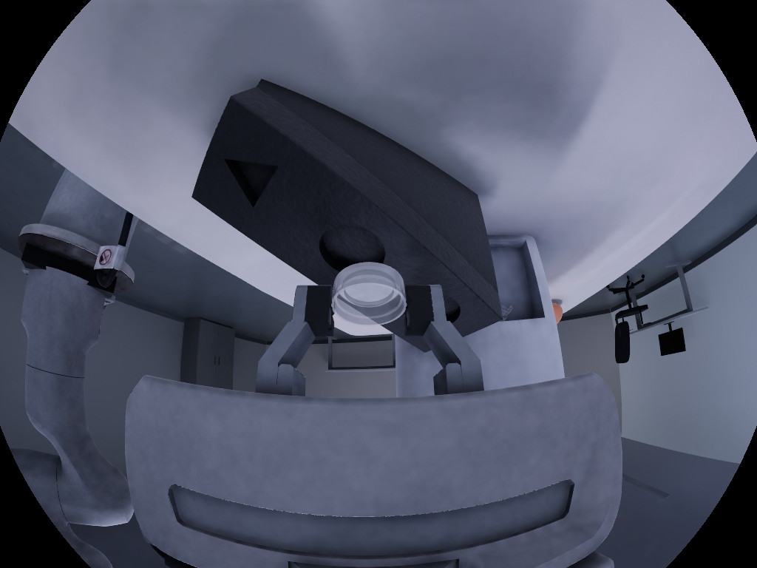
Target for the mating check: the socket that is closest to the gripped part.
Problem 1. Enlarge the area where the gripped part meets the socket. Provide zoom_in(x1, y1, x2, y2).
zoom_in(300, 170, 470, 340)
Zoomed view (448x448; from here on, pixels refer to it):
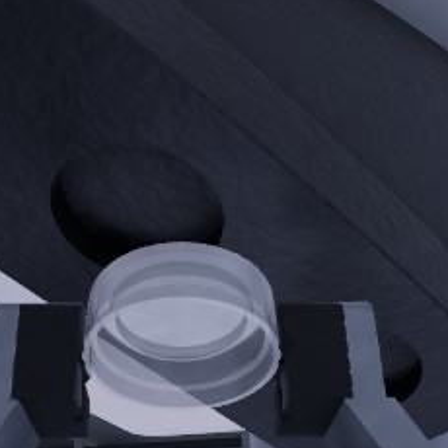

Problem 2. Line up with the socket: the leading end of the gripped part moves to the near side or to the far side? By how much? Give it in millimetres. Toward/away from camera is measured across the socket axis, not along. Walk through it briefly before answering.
Leading end at (181, 303), socket at (135, 214)
Gap along the axis ≈ 15.7 mm
Pushed straight in, it lands at (195, 241)
Its miss has a component of 9.4 px to the far side
Scale that way ≈ 3.99 px/mm
Offset = 9.4 / 3.99 = 2.4 mm
=> 2.4 mm to the near side

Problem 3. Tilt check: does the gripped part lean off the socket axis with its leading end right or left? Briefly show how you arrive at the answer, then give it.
Leading end at (181, 303)
10 mm back along its center line: (181, 350)
If it were straight, that would be at (170, 347)
The difference has a component of 11.2 px right
At about 6.17 px/mm, that's 11.2 / 6.17 = 1.8 mm
Its rear end leans asin(1.8 / 10) = 10° that way, so its leading end points left
=> left

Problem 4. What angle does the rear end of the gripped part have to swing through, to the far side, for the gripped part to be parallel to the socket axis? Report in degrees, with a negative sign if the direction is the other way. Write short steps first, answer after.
Leading end at (181, 303)
10 mm back along its center line: (181, 350)
If it were straight, that would be at (170, 347)
The difference has a component of 1.0 px to the far side
At about 3.84 px/mm, that's 1.0 / 3.84 = 0.3 mm
Its rear end leans asin(0.3 / 10) = 2° that way, so its leading end points to the near side
=> -2

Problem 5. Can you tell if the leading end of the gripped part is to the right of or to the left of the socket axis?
right

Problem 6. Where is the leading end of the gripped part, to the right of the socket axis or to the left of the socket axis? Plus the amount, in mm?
12.1 mm right

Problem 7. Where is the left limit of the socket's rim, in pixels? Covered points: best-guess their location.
(50, 191)

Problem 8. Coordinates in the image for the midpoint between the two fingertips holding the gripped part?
(181, 312)

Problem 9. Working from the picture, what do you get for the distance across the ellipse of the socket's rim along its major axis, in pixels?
177

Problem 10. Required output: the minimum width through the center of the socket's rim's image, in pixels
131

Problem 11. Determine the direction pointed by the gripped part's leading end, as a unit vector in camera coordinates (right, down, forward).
[-0.02, -0.77, 0.63]
